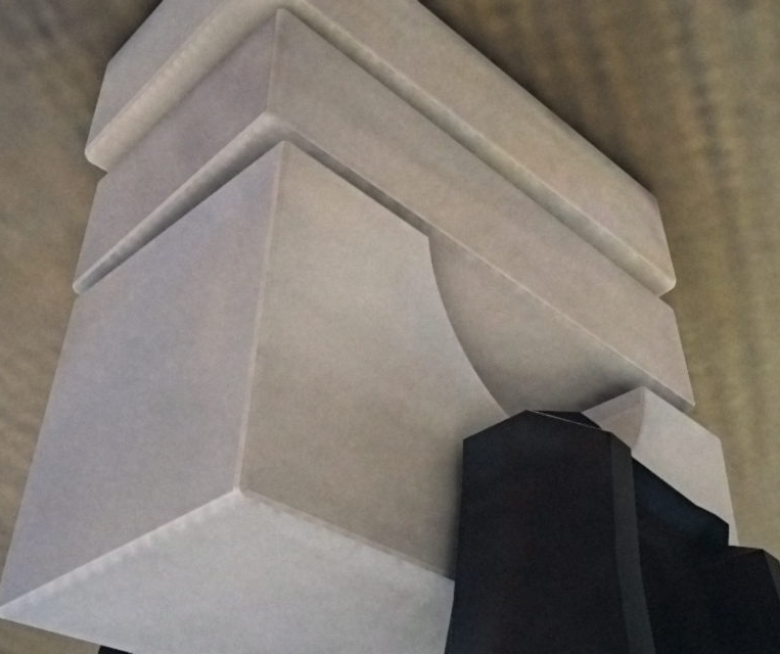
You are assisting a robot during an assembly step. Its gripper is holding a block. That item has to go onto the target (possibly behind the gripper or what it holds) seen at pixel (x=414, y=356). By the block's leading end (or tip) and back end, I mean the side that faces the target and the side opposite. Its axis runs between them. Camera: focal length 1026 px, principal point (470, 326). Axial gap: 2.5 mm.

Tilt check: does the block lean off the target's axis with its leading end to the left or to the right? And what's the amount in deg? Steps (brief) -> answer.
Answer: Leading end at (431, 374)
20 mm back along its center line: (428, 565)
If it were straight, that would be at (439, 559)
The difference has a component of 10.9 px to the left
At about 11.42 px/mm, that's 10.9 / 11.42 = 1.0 mm
Its back end leans asin(1.0 / 20) = 3° that way, so its leading end points to the right
Answer: Right, 3°

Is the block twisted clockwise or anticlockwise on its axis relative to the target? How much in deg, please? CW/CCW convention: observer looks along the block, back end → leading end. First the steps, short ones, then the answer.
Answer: Across its leading end, its midline runs from (333, 425) to (546, 316)
Matched to the target, that would run from (335, 425) to (545, 315)
So it's rolled about 1° clockwise
Answer: Clockwise, 1°

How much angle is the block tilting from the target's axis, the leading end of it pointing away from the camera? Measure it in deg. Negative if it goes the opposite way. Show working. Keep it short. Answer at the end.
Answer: If it were straight, the block would be seen about 54° from end-on
It's seen about 57° from end-on
Its back end leans 57 - 54 = 3° further from the camera, so its leading end points nearer to the camera
Answer: -3

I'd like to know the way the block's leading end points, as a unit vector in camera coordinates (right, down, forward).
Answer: [-0.01, -0.81, 0.58]

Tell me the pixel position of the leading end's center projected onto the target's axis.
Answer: (415, 376)

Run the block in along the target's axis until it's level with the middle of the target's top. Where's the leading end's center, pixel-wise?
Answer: (431, 354)
